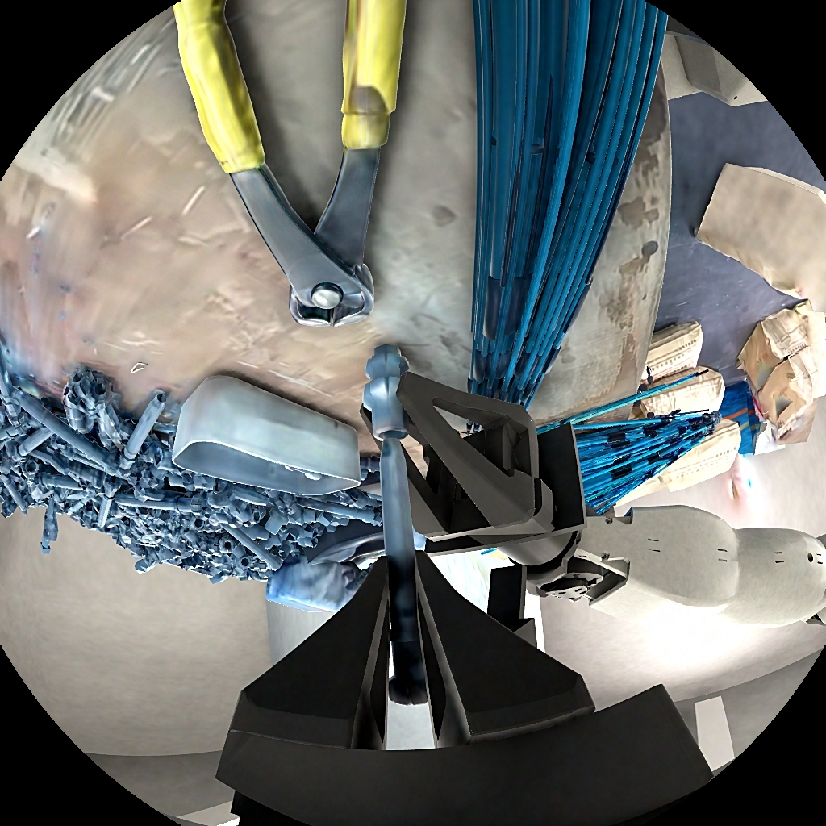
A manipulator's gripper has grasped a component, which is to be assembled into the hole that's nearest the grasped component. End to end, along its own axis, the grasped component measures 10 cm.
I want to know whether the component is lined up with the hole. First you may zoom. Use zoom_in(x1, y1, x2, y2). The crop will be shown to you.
zoom_in(330, 410, 480, 560)
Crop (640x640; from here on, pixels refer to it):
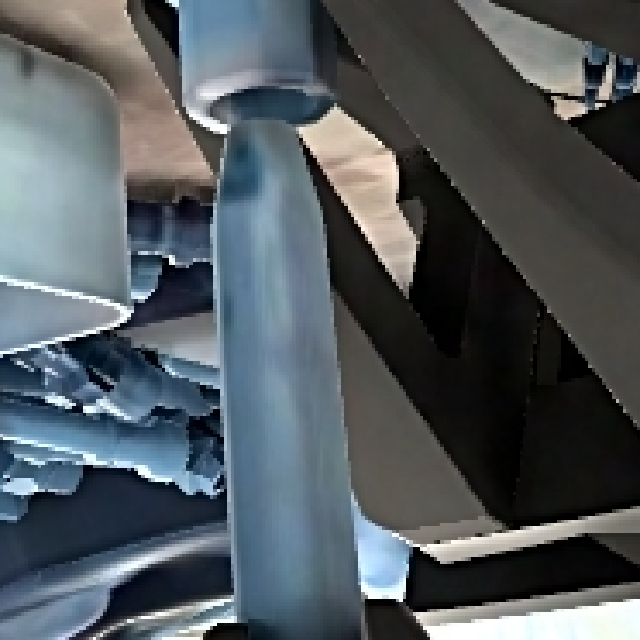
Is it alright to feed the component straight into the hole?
No. Swing the component's rear end 4 degrees farther from the camera, pivoting on its leading end. Move the component 2.1 mm farther from the camera. Then guide it straight in.
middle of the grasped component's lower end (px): (260, 134)
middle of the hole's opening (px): (262, 107)
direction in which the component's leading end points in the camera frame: [-0.10, -0.86, 0.50]
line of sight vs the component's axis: 65 degrees
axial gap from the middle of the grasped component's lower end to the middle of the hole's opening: 3.5 mm
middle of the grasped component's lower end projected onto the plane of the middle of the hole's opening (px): (257, 100)
